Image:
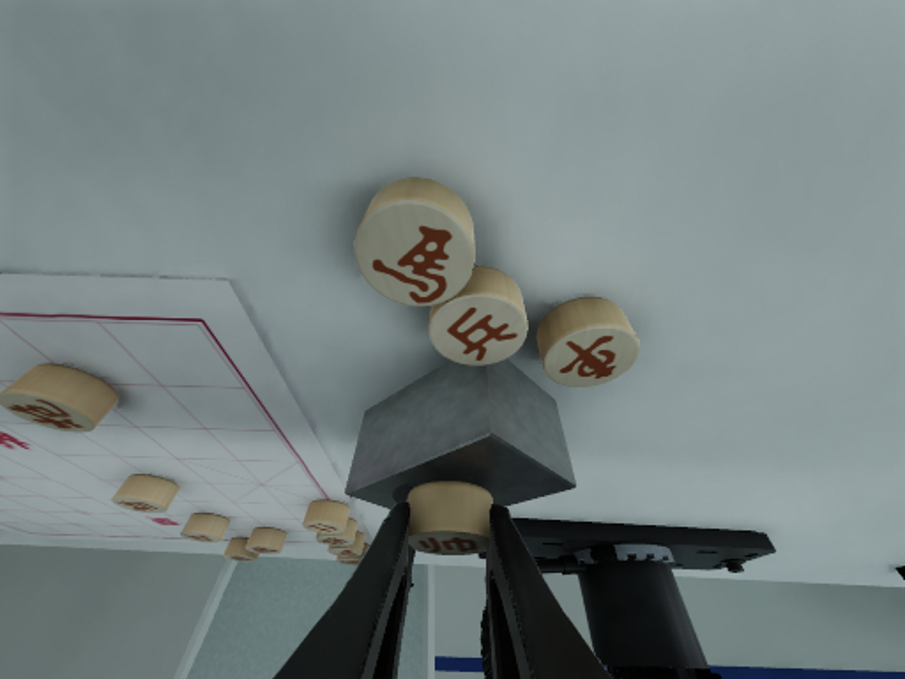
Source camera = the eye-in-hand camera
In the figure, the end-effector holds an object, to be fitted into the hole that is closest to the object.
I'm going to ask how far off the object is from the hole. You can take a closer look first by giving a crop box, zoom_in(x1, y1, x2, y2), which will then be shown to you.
zoom_in(310, 340, 570, 600)
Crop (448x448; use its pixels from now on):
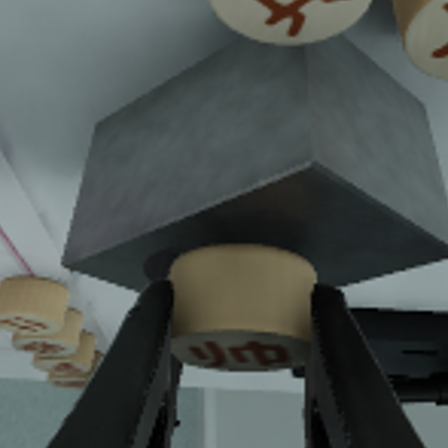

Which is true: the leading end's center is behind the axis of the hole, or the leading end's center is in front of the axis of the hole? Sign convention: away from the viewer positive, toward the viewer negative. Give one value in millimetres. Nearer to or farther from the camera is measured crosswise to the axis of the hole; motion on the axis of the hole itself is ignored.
-13.7
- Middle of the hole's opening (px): (218, 273)
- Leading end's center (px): (243, 269)
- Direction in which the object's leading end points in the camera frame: [0.02, -0.71, 0.71]
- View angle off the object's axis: 71 deg
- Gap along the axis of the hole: 4.0 mm
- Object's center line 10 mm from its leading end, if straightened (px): (241, 336)
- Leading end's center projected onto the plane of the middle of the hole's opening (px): (243, 245)
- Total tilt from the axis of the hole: 0 deg
